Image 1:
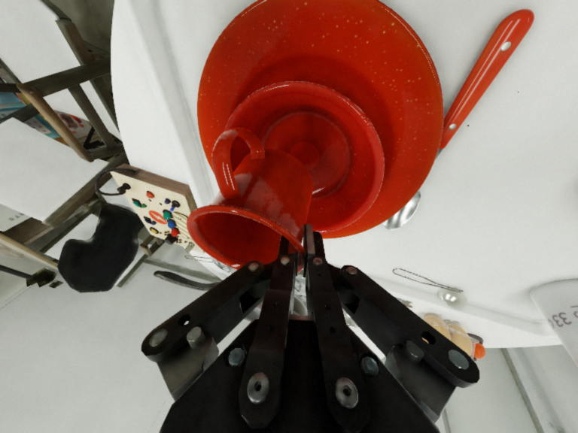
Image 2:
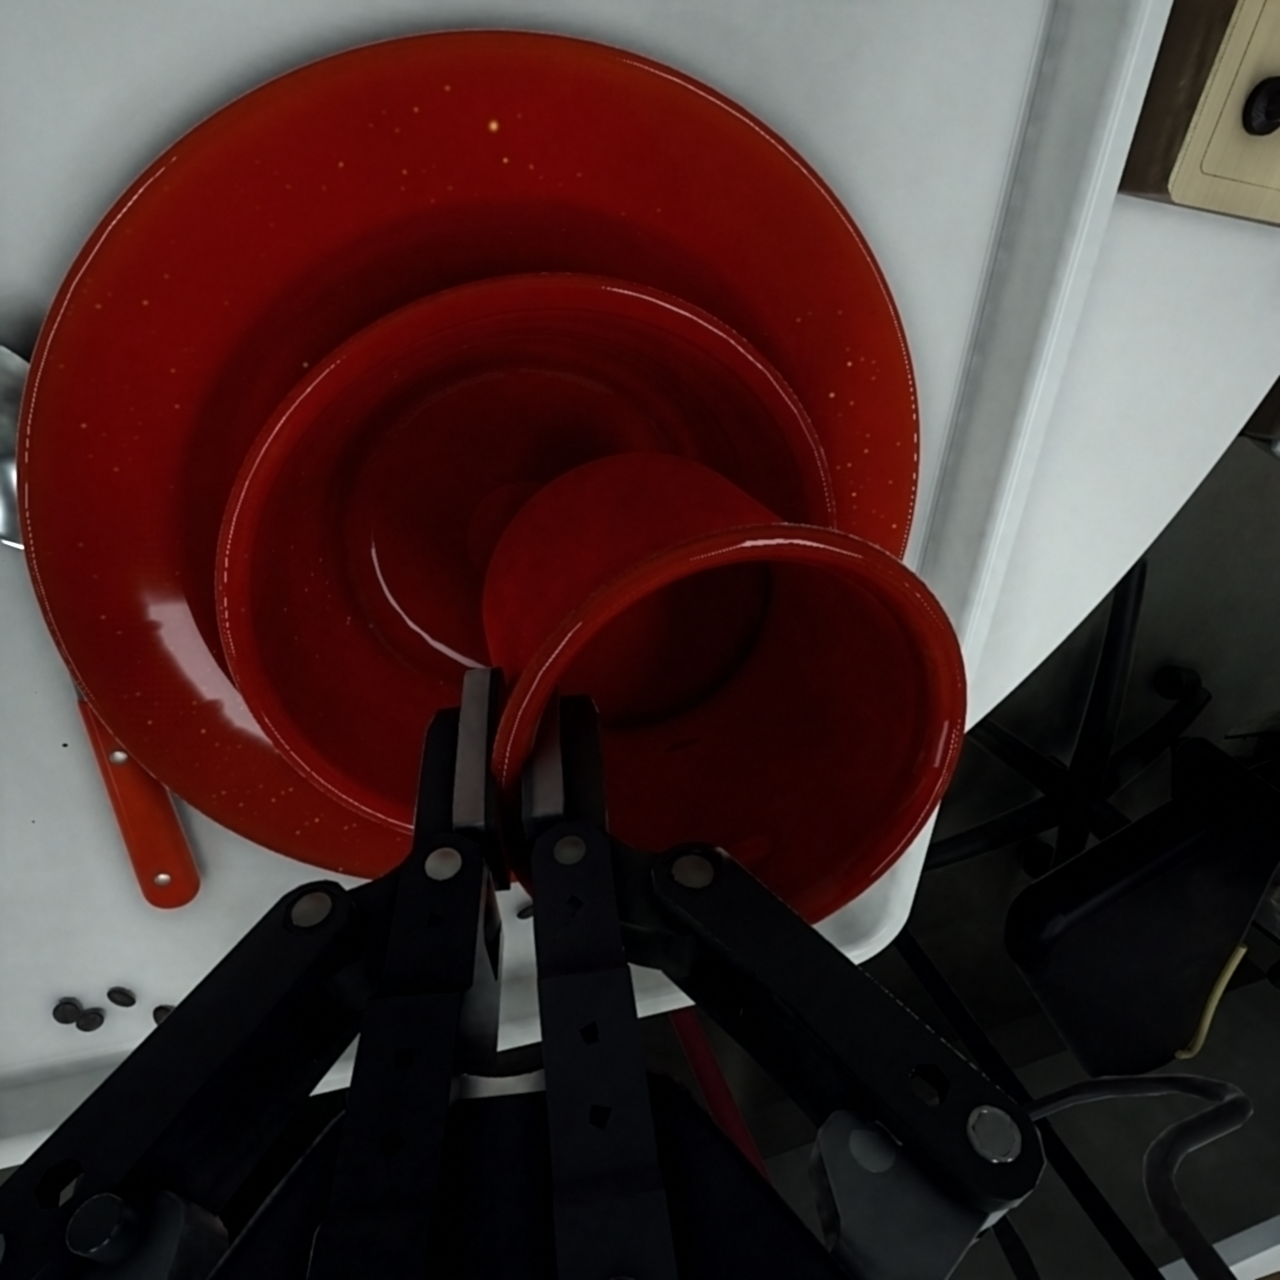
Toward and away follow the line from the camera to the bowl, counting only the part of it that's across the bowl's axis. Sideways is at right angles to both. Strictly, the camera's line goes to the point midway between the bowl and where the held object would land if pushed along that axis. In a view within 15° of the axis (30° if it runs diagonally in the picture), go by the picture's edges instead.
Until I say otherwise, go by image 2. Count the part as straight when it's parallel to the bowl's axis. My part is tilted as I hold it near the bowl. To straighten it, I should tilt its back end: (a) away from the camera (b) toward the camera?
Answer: a

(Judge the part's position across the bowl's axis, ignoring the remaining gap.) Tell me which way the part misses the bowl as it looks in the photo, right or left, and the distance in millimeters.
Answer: Right, 18 millimeters

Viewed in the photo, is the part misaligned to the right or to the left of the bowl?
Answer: Right
